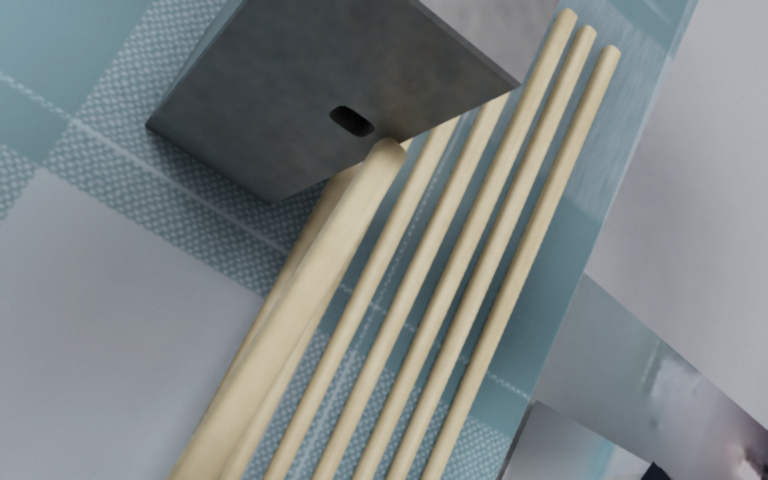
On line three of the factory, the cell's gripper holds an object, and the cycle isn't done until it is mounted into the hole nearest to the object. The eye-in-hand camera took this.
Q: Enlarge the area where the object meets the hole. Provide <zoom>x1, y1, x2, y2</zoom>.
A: <zoom>250, 90, 550, 390</zoom>
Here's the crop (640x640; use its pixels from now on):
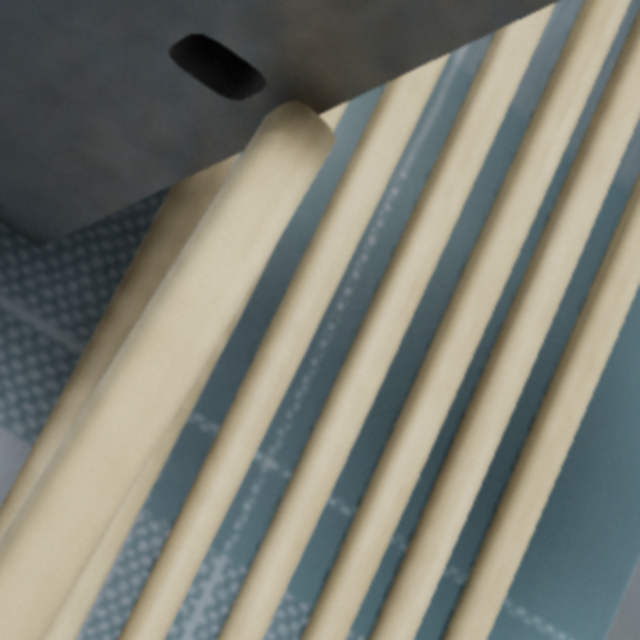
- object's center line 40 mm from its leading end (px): (81, 490)
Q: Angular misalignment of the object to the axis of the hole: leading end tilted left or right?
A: right
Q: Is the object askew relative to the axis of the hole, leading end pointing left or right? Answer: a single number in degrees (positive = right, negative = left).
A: +4
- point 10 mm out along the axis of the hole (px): (165, 163)
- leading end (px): (302, 126)
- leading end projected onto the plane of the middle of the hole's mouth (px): (307, 117)
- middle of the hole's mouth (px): (217, 67)
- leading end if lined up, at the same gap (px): (212, 77)
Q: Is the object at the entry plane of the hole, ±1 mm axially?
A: yes
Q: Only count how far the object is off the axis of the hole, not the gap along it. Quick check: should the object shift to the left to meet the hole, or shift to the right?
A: It should shift to the left.
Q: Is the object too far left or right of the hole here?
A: right
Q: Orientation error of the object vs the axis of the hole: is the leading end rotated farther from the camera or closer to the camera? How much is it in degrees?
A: farther, 15 degrees
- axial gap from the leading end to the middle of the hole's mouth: 1.0 mm
